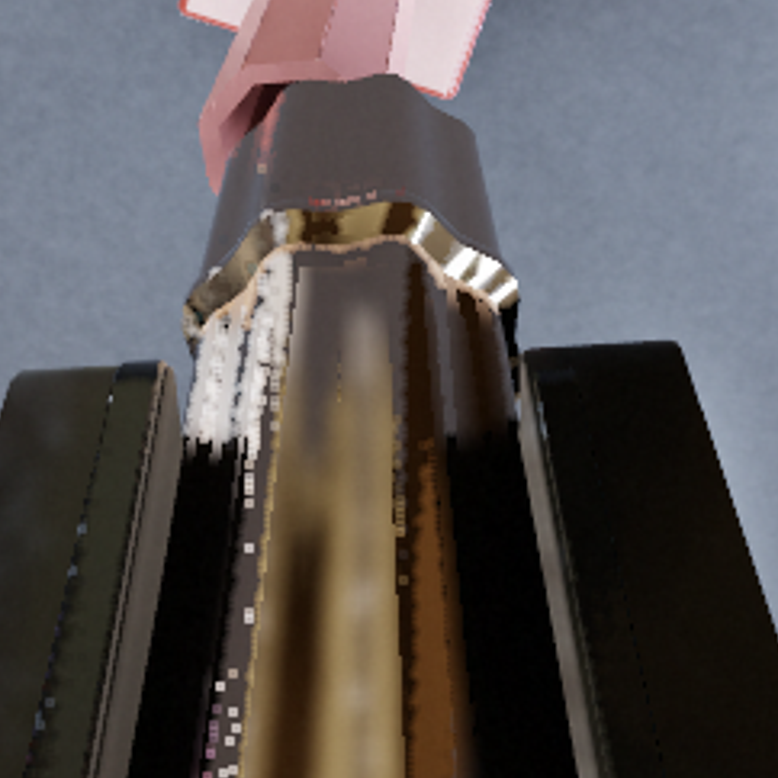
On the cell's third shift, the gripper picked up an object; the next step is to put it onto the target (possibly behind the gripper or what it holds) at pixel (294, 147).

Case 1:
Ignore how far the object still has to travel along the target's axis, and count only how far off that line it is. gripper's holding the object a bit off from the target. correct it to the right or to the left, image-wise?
to the left
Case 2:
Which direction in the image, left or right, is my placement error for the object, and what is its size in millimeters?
Right, 4.6 mm
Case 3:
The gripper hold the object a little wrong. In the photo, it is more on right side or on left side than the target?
Right side
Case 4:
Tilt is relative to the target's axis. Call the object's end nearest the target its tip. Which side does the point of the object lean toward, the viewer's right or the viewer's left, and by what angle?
The viewer's left, 5°
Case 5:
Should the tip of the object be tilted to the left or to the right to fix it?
The tip should be tilted to the right.
